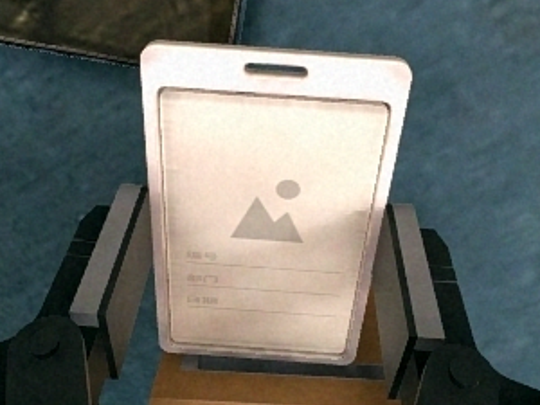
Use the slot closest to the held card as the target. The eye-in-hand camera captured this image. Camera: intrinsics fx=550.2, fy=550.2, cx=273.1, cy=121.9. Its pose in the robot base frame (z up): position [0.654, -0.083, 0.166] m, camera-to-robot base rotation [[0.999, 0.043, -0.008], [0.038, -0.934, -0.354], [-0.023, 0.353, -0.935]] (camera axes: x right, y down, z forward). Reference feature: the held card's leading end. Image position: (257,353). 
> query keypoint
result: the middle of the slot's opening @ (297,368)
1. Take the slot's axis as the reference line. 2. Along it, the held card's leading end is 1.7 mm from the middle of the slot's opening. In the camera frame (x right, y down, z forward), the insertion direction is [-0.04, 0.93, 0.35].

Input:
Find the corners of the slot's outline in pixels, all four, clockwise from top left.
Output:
(199,356), (395,366), (398,380), (196,369)

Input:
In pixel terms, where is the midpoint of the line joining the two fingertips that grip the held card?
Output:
(264,229)

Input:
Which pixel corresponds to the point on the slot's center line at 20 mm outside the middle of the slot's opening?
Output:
(301,310)

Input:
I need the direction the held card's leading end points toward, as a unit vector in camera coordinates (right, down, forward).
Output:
[-0.06, 0.87, 0.50]

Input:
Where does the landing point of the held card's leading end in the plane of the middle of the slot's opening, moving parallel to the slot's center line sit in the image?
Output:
(256,358)

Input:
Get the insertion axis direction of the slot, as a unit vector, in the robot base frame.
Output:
[0.00, -1.00, 0.00]

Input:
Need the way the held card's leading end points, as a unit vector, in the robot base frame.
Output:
[-0.02, -0.99, -0.16]

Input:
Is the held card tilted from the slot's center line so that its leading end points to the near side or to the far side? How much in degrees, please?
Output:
Far side, 9°

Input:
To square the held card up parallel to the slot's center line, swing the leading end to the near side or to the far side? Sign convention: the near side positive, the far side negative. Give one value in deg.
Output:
9

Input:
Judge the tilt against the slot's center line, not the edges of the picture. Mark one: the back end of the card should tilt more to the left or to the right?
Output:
left

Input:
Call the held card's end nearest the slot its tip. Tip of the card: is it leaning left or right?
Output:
Left.

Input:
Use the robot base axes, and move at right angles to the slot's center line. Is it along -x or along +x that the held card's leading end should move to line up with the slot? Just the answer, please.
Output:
+x

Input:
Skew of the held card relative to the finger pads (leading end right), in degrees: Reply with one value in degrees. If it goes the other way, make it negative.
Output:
0

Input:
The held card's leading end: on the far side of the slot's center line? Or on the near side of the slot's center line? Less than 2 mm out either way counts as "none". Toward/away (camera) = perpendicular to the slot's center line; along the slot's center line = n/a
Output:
Far side

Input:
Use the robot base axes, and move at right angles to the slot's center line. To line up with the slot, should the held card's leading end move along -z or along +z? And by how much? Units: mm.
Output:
+z, 3.0 mm
